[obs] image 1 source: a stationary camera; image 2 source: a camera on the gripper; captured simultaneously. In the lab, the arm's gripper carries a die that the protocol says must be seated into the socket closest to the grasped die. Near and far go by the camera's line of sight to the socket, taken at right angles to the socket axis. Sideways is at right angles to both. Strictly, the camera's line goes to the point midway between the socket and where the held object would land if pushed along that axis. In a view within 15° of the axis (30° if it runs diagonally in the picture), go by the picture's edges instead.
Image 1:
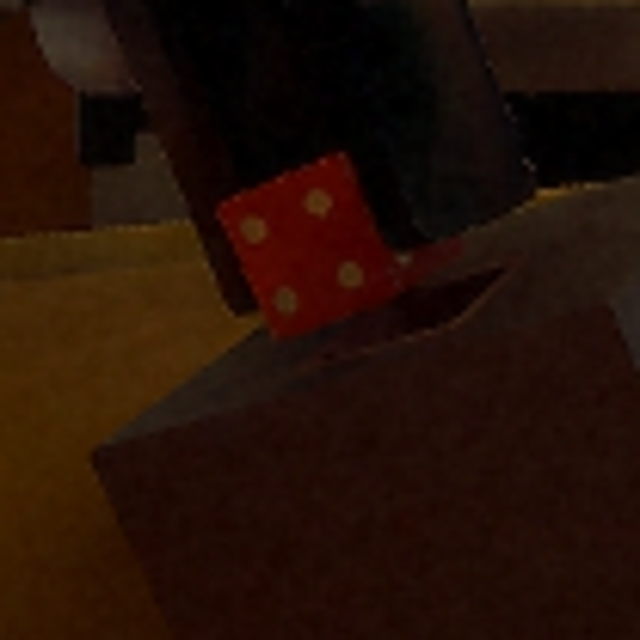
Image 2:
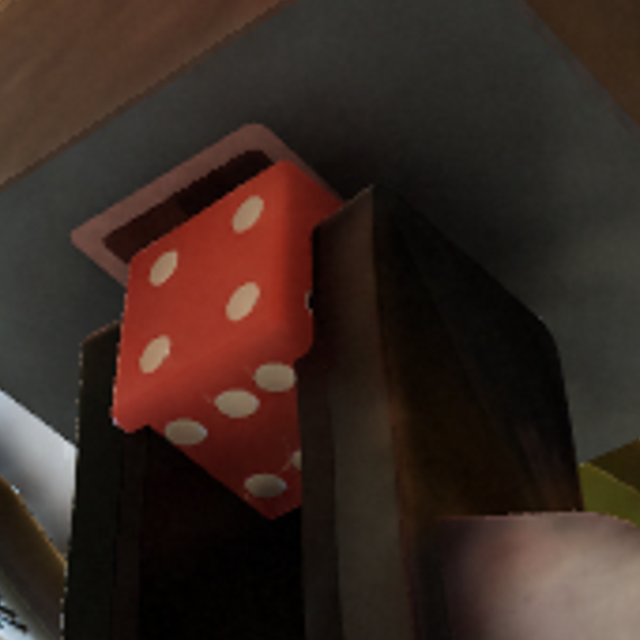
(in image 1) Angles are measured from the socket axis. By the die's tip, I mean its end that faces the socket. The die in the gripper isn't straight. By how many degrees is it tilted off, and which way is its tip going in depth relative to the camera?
6.0°, tip toward the camera
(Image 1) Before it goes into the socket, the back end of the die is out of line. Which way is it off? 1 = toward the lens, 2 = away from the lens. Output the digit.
2
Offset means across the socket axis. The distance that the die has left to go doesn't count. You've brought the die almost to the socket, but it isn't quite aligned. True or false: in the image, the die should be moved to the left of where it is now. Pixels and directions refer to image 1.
False
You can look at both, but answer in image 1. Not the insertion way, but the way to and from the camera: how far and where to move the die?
1.7 mm closer to the camera
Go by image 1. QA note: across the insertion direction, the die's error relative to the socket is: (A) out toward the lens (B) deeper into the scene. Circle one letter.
B
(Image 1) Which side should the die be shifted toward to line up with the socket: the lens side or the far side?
the lens side
